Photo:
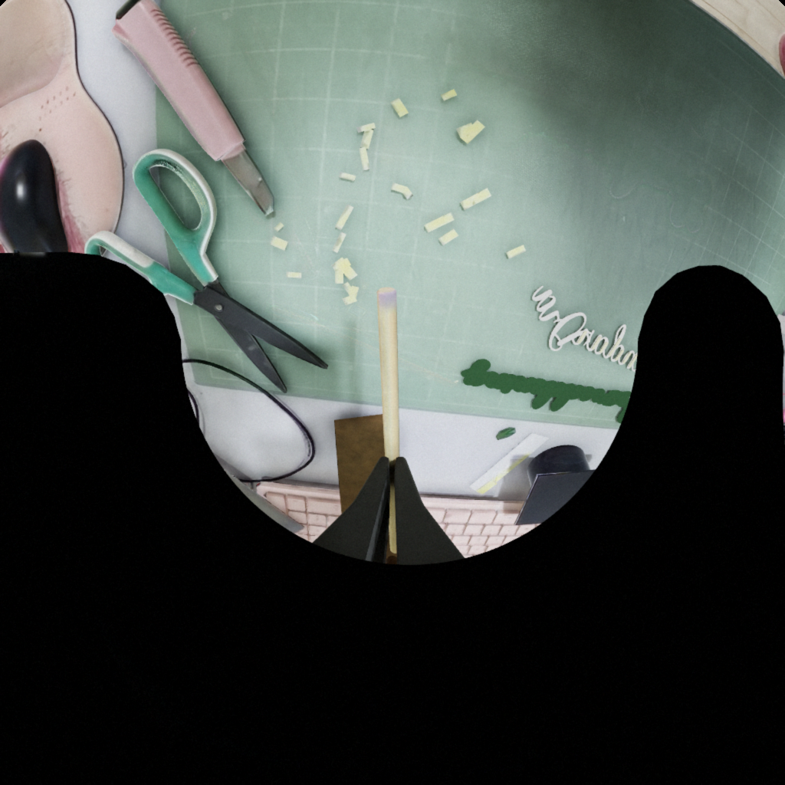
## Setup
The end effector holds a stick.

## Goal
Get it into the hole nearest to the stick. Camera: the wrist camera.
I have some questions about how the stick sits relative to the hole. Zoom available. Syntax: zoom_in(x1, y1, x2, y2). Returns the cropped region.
zoom_in(350, 490, 450, 590)
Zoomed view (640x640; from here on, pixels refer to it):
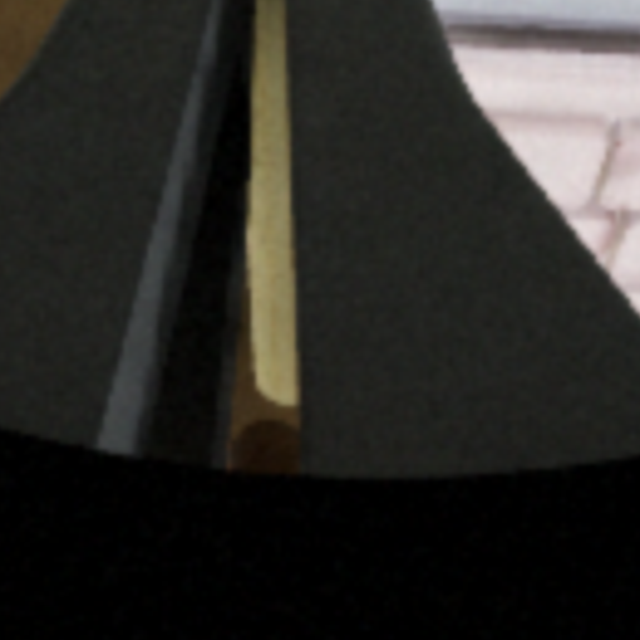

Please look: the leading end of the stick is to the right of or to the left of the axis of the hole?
right

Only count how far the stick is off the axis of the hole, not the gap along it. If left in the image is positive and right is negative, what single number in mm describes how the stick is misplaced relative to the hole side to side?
-2.0 mm

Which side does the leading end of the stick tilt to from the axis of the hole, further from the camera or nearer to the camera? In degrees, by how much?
nearer, 6.8°

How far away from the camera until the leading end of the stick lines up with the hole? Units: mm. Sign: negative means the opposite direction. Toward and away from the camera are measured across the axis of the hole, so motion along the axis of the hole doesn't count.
1.9

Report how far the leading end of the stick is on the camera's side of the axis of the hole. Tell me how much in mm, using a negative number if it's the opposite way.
1.9

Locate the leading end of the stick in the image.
(291,378)

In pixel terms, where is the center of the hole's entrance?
(269,456)

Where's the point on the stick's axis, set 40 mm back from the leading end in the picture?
(279,55)

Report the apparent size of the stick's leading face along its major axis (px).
72 px

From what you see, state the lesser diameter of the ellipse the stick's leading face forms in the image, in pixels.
58 px

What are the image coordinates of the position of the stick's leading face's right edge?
(327,377)

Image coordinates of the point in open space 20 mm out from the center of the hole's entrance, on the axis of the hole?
(263,358)

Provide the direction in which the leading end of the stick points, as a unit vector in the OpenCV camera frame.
[0.03, 0.82, 0.57]

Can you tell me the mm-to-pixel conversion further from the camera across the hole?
10.7

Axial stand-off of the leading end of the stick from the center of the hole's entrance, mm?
20.0 mm

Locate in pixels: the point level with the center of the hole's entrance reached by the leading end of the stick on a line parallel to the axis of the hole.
(295,475)

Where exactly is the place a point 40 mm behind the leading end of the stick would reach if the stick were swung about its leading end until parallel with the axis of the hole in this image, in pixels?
(281,116)
